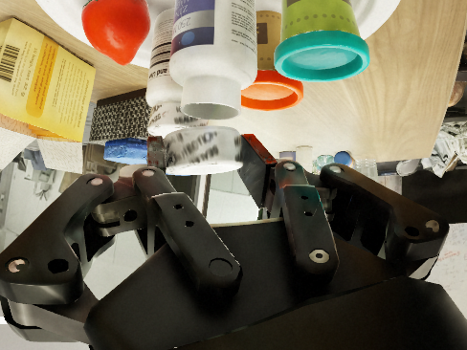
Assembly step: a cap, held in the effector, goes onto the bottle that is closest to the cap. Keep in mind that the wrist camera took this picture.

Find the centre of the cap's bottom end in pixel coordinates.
[201, 134]
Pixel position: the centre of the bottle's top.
[210, 112]
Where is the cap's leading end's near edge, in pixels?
[202, 125]
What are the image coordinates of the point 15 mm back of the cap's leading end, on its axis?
[203, 164]
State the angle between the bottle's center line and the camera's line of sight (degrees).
74°
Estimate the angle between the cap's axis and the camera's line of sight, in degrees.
77°
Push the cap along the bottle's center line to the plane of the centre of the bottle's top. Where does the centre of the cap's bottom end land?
[203, 112]
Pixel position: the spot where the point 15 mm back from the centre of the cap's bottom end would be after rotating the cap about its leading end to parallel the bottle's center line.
[198, 164]
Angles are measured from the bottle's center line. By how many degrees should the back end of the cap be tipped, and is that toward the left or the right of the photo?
9°, toward the left.
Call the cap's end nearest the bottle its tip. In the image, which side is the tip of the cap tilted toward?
Left
